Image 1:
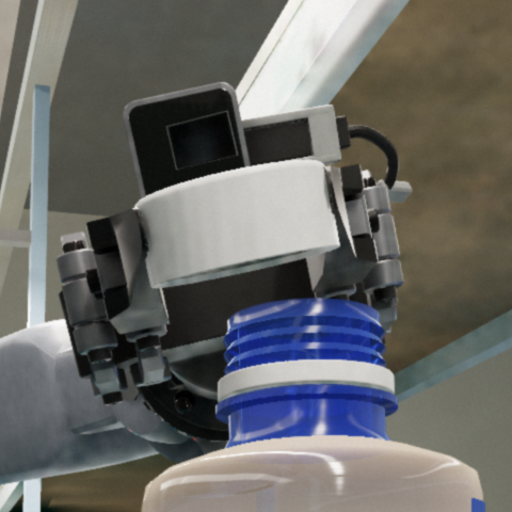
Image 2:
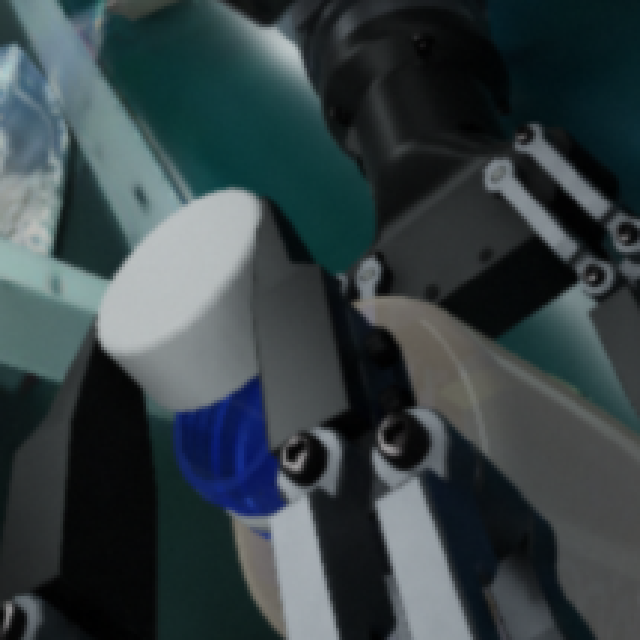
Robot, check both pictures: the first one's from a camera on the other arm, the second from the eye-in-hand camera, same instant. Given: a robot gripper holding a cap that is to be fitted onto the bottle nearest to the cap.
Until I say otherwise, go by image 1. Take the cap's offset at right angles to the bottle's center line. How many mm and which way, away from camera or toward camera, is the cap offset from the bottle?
6.6 mm toward the camera.
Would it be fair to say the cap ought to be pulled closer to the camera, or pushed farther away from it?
pushed
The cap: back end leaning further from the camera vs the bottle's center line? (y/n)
no
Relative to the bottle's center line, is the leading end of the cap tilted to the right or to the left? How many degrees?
right, 10°
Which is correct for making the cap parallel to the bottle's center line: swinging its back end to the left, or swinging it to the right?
right
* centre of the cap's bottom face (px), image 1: (245, 267)
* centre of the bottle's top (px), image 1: (303, 320)
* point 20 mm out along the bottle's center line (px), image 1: (301, 217)
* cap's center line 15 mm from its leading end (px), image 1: (228, 184)
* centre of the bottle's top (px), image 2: (228, 404)
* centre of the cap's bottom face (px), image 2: (229, 322)
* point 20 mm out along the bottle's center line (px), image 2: (141, 364)
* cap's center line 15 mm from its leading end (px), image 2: (175, 264)
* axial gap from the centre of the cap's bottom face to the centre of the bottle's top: 8.5 mm
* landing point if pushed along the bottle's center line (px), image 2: (264, 339)
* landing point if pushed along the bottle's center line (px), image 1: (246, 312)
